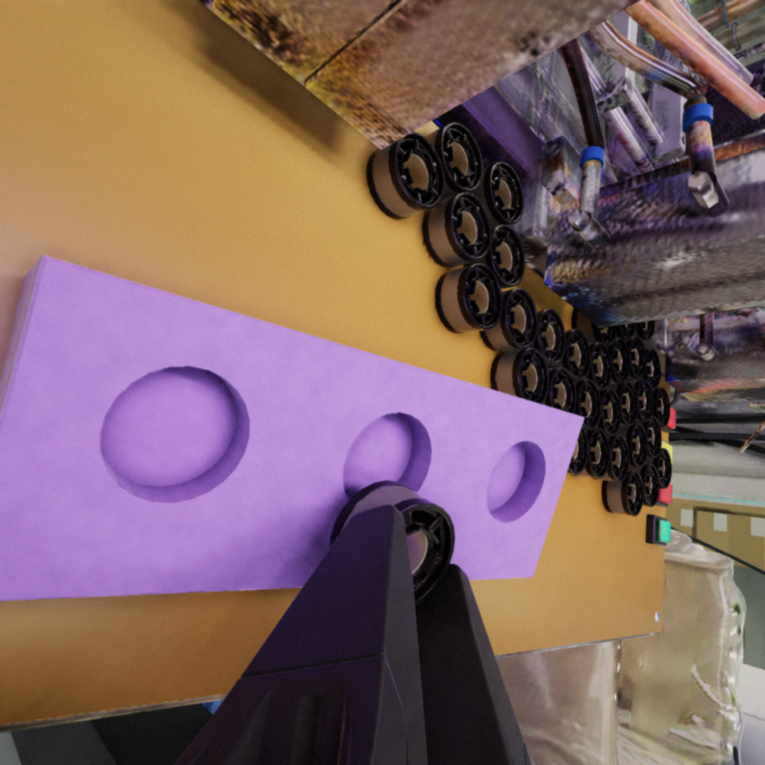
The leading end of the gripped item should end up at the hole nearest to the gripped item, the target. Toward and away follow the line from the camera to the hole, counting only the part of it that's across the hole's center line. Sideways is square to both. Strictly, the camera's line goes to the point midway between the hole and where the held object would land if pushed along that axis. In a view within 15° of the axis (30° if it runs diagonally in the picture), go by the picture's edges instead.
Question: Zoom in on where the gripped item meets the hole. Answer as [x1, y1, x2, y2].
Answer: [180, 310, 510, 640]
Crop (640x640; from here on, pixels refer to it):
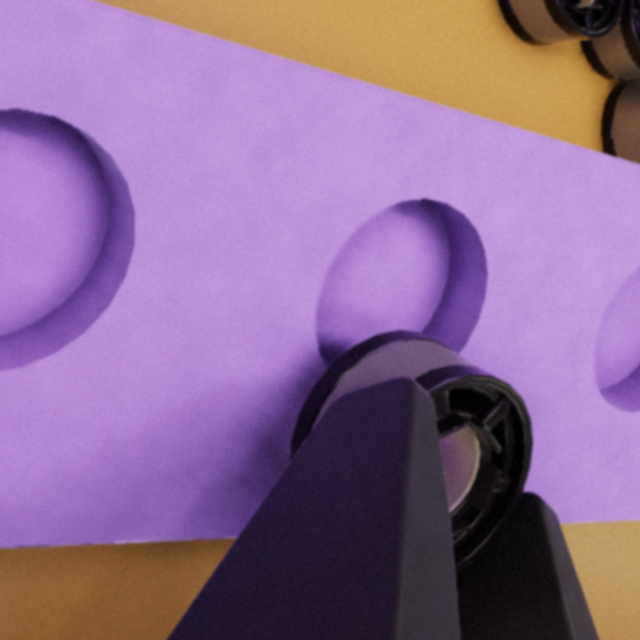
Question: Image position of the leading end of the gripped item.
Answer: (380,428)
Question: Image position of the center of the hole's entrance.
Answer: (406,299)
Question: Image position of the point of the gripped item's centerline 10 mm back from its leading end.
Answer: (429,466)
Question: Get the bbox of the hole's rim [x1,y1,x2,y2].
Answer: [314, 198, 487, 398]
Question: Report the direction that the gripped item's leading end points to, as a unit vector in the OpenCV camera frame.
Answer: [-0.57, -0.21, 0.79]
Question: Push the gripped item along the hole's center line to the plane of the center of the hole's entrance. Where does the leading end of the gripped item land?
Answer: (357,409)
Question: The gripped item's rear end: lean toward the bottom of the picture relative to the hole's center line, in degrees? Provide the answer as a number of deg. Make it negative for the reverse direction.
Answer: -1
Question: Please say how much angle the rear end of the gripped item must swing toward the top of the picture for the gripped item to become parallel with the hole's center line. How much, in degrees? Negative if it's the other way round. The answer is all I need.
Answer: -1
